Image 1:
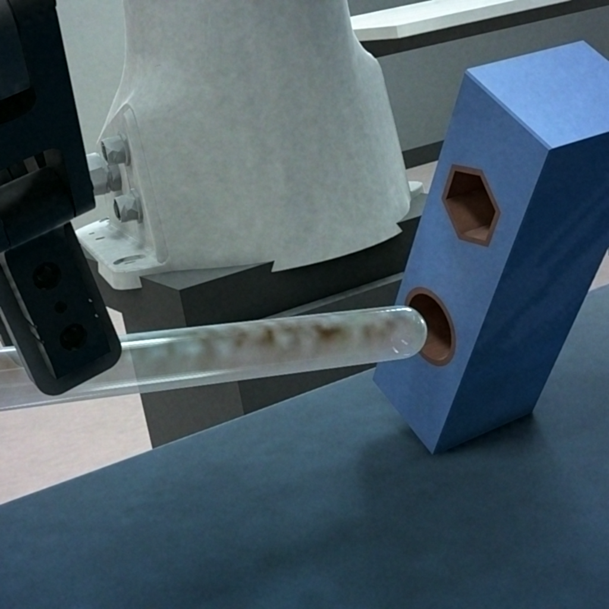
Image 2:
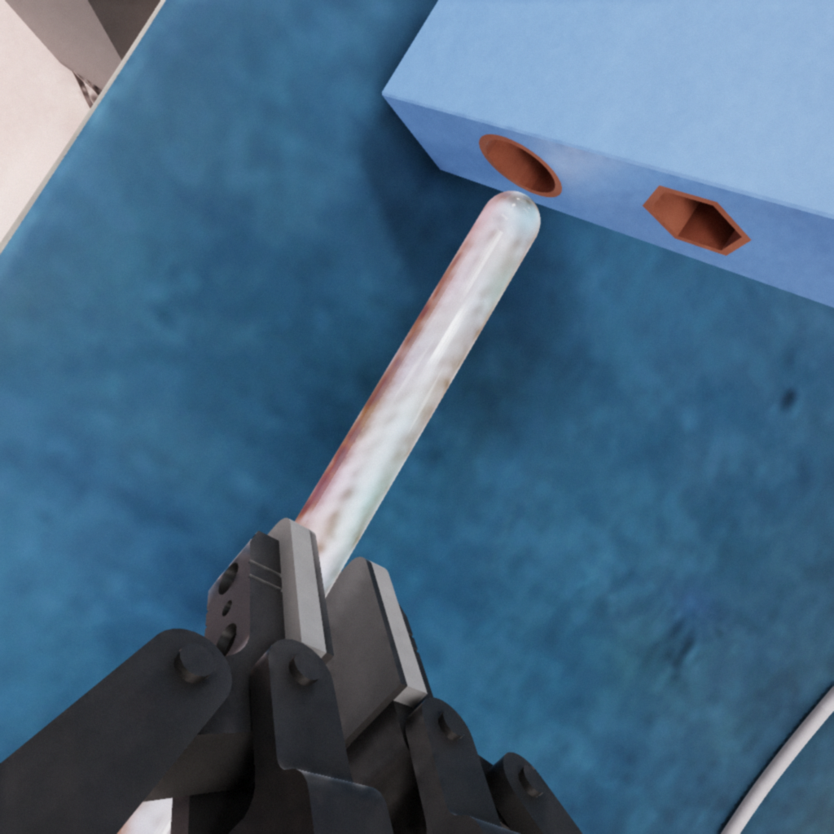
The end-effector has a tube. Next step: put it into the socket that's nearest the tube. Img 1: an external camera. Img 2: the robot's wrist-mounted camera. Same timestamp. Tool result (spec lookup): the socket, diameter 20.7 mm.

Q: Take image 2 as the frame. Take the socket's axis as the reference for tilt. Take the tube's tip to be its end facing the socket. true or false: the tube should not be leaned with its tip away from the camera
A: true

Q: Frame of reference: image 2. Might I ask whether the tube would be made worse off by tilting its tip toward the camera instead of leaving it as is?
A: No

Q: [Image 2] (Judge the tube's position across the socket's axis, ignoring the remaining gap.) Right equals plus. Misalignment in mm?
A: 5.2 mm

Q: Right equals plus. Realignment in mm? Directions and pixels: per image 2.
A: -5.2 mm
